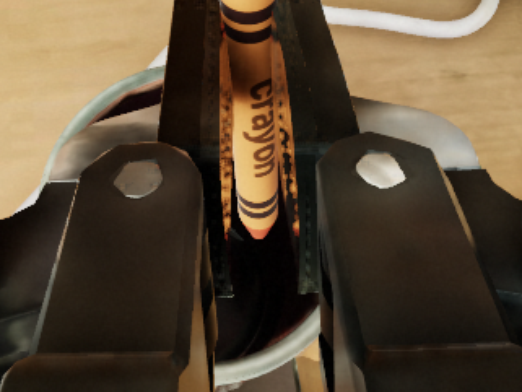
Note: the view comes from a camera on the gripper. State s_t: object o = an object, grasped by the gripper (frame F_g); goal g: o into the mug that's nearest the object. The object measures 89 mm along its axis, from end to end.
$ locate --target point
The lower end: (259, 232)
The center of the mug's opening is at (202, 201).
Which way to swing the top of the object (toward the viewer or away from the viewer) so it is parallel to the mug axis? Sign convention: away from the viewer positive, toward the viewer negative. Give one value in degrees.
-1.8

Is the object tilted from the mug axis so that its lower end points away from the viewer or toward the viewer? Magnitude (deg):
toward, 1.8°

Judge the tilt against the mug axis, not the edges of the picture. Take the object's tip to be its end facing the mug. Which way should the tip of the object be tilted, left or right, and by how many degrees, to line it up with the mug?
Left, 10.3 degrees

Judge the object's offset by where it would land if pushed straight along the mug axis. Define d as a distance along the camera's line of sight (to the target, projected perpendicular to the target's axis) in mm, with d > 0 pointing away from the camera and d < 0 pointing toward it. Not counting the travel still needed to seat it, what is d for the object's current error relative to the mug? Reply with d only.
-2.5

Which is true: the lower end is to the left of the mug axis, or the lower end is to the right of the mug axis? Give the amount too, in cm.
right, 1.41 cm
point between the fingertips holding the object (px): (250, 49)
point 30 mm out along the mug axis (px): (215, 146)
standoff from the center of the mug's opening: 0.10 cm
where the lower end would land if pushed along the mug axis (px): (258, 234)
